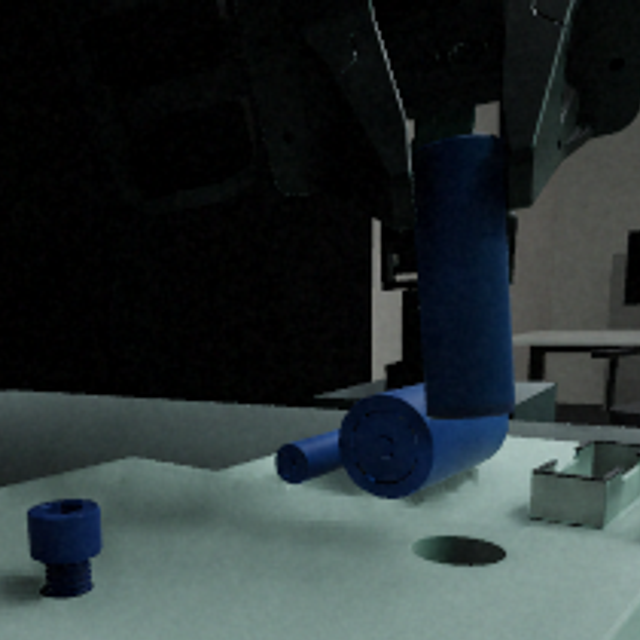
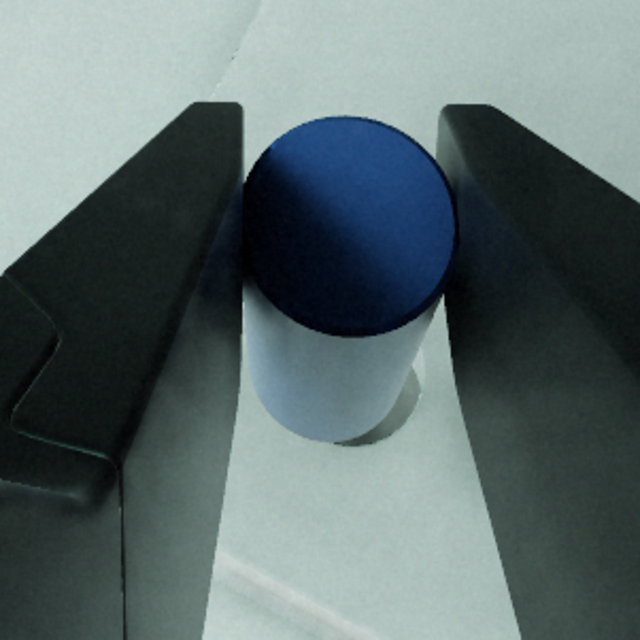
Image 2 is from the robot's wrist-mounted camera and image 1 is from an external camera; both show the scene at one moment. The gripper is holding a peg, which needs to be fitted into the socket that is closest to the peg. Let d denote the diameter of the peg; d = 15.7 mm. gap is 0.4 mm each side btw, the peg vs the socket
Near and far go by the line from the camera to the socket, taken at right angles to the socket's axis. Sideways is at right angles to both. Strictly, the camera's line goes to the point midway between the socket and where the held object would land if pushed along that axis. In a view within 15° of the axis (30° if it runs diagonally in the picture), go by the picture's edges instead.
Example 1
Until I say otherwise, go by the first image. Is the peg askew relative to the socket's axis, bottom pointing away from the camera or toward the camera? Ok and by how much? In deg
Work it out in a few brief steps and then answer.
If it were straight, the peg would be seen about 81° from end-on
It's seen about 85° from end-on
Its top leans 85 - 81 = 4° away from the camera, so its bottom points toward the camera
=> toward, 4°
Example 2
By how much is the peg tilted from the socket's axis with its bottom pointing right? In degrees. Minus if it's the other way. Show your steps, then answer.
Bottom at (470, 415)
30 mm back along its center line: (461, 253)
If it were straight, that would be at (475, 251)
The difference has a component of 14.5 px left
At about 5.88 px/mm, that's 14.5 / 5.88 = 2.5 mm
Its top leans asin(2.5 / 30) = 5° that way, so its bottom points right
=> +5
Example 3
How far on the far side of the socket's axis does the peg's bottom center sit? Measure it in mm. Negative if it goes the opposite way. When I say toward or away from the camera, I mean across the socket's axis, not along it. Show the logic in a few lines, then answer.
The first image: bottom at (470, 415), socket at (456, 549)
The second image: bottom at (326, 358), socket at (350, 369)
Let g be the gap along the axis, d the offset away from the first image's camera, and s the offset to the right in the first image
s ≈ 1.6 mm
In the first image it looks 25.2 mm out along the axis: 0.95 g + 0.32 d = 25.2
In the second image it looks 1.2 mm out along the axis: 0.26 g - 0.96 d + 0.14 s = 1.2
Solving: g = 24.6 mm, d = 5.7 mm
=> +5.7
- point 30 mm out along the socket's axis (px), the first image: (461, 390)
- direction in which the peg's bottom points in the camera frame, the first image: [0.09, 0.99, 0.09]
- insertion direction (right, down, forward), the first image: [0.04, 0.98, 0.18]
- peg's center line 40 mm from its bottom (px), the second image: (343, 253)
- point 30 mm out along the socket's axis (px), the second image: (340, 287)
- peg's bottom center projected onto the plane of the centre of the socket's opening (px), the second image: (336, 418)
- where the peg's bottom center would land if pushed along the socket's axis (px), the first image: (466, 541)
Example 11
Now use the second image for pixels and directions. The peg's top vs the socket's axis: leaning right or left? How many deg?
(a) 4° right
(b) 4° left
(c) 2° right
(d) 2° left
a
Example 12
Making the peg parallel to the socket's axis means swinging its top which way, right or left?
left
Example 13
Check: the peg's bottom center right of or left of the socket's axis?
left
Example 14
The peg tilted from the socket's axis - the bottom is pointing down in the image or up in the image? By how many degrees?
up, 4°
